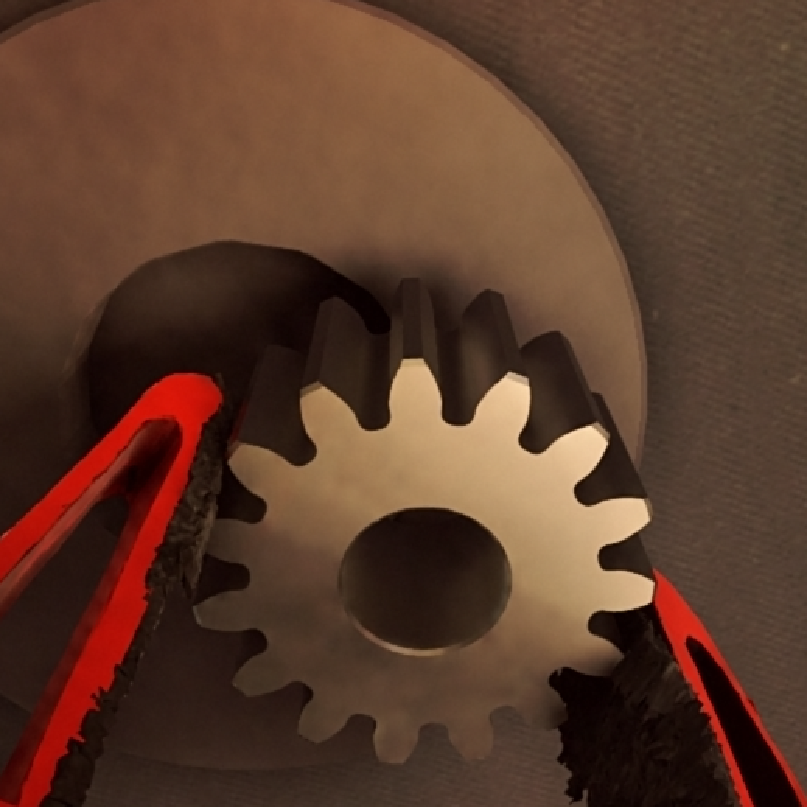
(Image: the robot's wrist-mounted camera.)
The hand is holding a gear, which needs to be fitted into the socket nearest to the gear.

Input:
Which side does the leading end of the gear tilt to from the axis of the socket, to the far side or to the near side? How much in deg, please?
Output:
6° to the near side
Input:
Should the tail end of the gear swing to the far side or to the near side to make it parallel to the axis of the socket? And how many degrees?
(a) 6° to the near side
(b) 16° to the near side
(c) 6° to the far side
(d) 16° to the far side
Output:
a
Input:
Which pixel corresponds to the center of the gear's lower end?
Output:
x=420, y=464
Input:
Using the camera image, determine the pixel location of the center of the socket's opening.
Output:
x=245, y=425
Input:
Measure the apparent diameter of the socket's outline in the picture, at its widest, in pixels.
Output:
370
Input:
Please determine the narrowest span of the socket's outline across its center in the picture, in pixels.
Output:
344
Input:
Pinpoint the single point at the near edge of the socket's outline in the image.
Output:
x=250, y=240
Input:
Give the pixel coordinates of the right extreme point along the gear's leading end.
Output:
x=608, y=478
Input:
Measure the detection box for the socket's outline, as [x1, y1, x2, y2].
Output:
[59, 243, 425, 590]
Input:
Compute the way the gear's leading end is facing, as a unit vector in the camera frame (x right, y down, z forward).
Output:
[-0.03, -0.44, 0.90]
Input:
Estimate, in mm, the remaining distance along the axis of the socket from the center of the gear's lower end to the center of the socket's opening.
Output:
12.6 mm
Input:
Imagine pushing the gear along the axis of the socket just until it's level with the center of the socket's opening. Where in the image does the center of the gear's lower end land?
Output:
x=414, y=430
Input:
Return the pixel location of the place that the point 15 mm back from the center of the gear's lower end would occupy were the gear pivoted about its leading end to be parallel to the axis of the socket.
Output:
x=429, y=515
